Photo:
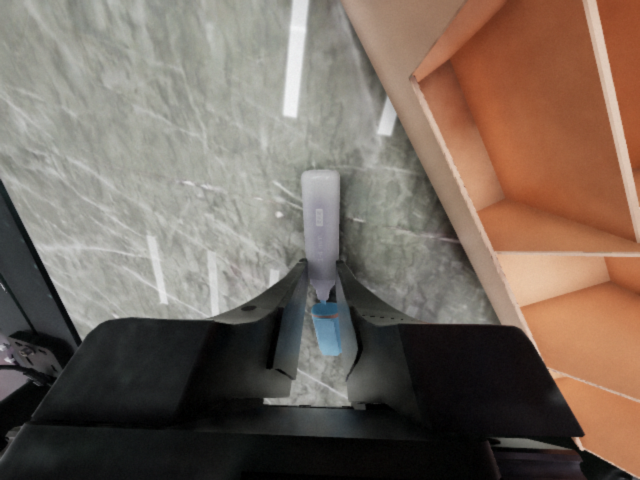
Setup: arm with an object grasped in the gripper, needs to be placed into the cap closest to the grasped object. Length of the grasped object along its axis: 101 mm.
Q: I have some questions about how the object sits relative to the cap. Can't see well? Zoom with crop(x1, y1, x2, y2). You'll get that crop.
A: crop(280, 250, 380, 350)
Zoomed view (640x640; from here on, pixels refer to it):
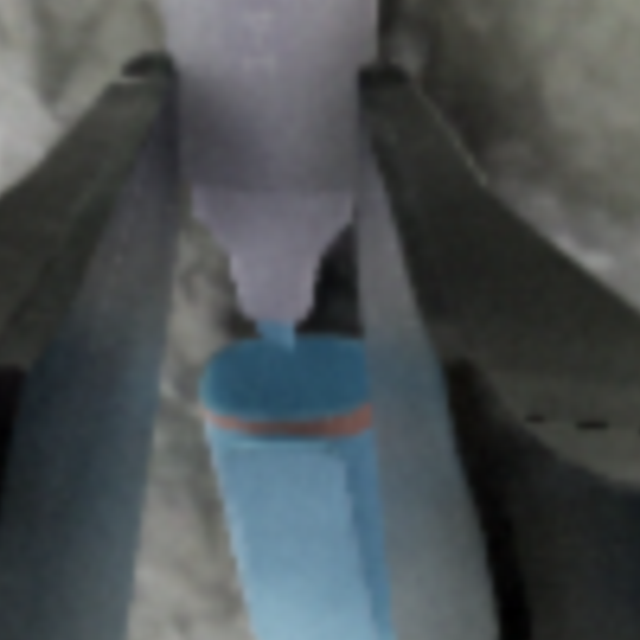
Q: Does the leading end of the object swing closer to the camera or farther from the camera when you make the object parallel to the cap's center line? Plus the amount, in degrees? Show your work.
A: If it were straight, the object would be seen about 51° from end-on
It's seen about 48° from end-on
Its tail end leans 51 - 48 = 3° closer to the camera, so its leading end points farther from the camera
=> Closer, 3 degrees
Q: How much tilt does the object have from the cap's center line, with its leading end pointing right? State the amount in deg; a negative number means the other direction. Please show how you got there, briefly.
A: Leading end at (283, 344)
30 mm back along its center line: (279, 141)
If it were straight, that would be at (243, 139)
The difference has a component of 34.8 px right
At about 8.63 px/mm, that's 34.8 / 8.63 = 4.0 mm
Its tail end leans asin(4.0 / 30) = 8° that way, so its leading end points left
=> -8
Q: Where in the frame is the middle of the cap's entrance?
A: (289, 375)
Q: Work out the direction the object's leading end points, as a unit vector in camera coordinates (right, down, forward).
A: [0.02, 0.91, 0.41]
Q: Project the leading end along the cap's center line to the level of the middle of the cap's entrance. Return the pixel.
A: (289, 376)
